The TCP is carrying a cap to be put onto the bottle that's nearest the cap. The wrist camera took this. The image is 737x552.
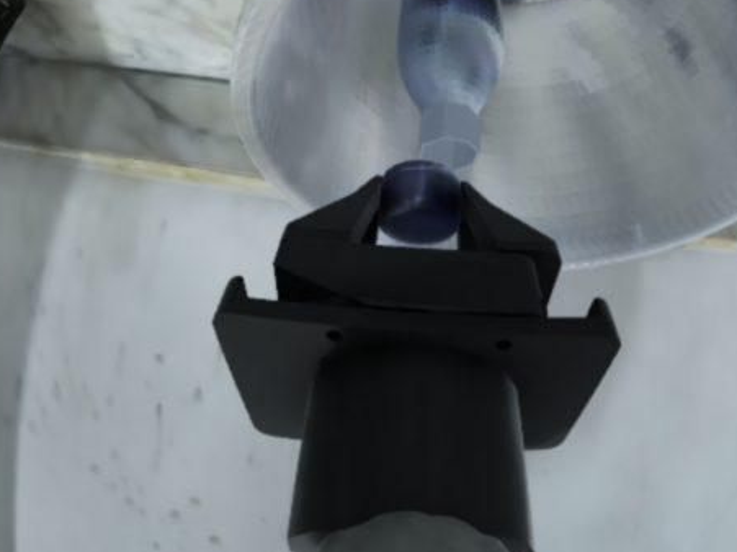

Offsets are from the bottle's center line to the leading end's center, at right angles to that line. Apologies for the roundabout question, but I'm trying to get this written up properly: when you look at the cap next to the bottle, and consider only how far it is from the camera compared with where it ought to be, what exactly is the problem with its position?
It's too close to the camera

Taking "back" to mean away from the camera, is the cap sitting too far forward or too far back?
too far forward

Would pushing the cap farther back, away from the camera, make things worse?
No

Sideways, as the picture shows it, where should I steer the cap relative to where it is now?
Further right

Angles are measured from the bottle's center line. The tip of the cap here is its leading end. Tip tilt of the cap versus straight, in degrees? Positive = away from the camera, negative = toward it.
+6°
